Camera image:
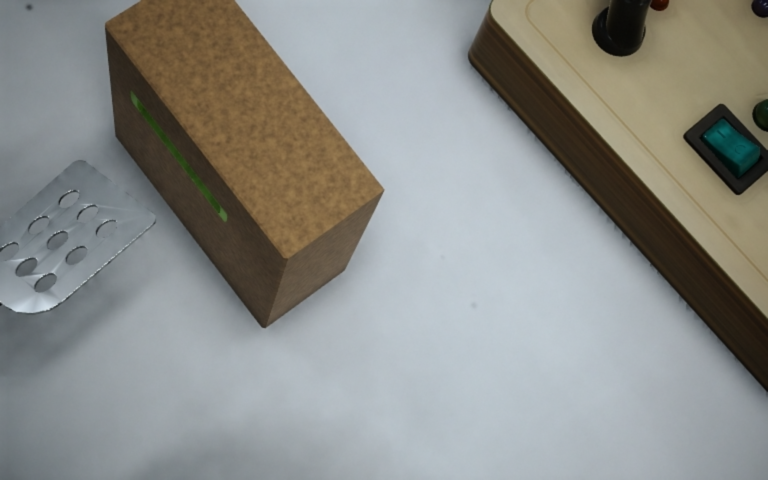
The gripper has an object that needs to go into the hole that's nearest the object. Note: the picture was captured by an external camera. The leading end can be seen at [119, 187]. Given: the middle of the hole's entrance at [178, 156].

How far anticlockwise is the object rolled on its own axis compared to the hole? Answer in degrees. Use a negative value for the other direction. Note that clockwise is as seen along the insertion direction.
20.5
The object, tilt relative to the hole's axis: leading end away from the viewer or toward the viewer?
away
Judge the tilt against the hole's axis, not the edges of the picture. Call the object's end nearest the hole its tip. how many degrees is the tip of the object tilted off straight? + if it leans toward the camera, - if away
-7.2°
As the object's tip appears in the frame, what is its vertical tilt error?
Tip tilted up
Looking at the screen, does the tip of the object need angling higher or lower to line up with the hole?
Lower
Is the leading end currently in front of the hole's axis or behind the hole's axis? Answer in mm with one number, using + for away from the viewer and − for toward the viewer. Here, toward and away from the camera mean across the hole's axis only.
0.4
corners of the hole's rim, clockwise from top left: [136, 98], [220, 206], [219, 214], [137, 108]
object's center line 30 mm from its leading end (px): [17, 273]
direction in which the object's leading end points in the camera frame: [0.66, -0.64, 0.39]
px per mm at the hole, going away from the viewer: 0.9
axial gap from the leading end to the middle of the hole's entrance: 15.0 mm
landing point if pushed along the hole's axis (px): [174, 151]
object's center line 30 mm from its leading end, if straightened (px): [6, 262]
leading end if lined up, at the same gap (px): [123, 192]
